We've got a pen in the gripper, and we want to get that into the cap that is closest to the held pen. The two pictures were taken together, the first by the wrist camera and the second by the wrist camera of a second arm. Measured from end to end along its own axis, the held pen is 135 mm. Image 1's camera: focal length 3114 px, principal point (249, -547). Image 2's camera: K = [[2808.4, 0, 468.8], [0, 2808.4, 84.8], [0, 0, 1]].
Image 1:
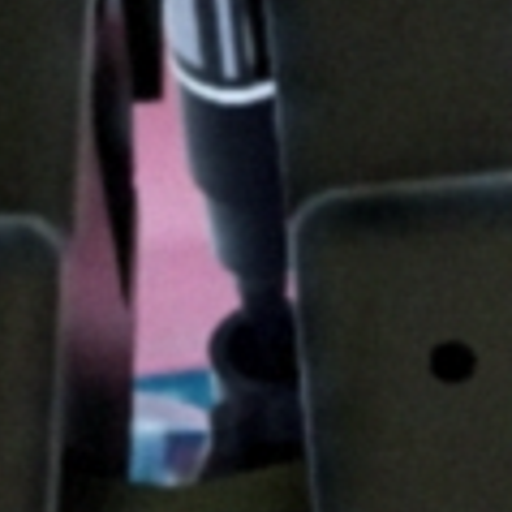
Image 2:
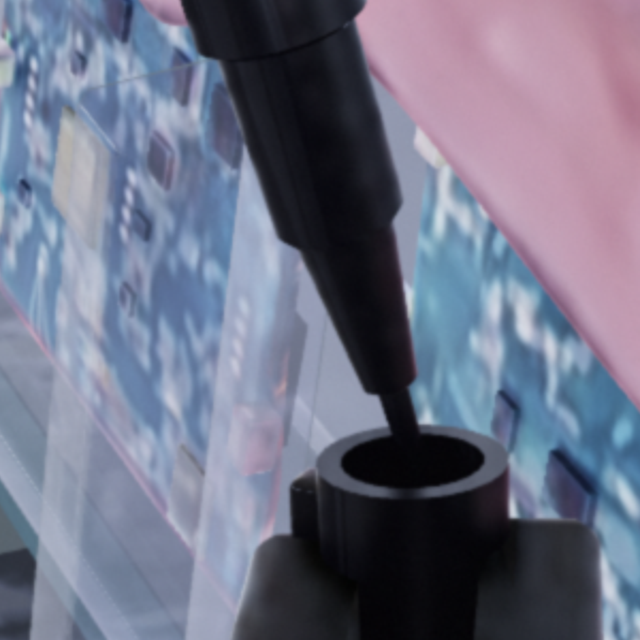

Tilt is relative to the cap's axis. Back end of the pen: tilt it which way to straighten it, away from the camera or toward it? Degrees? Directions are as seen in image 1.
Away from the camera, 14.3°
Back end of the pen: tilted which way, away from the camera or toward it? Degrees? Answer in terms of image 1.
Toward the camera, 14.3°
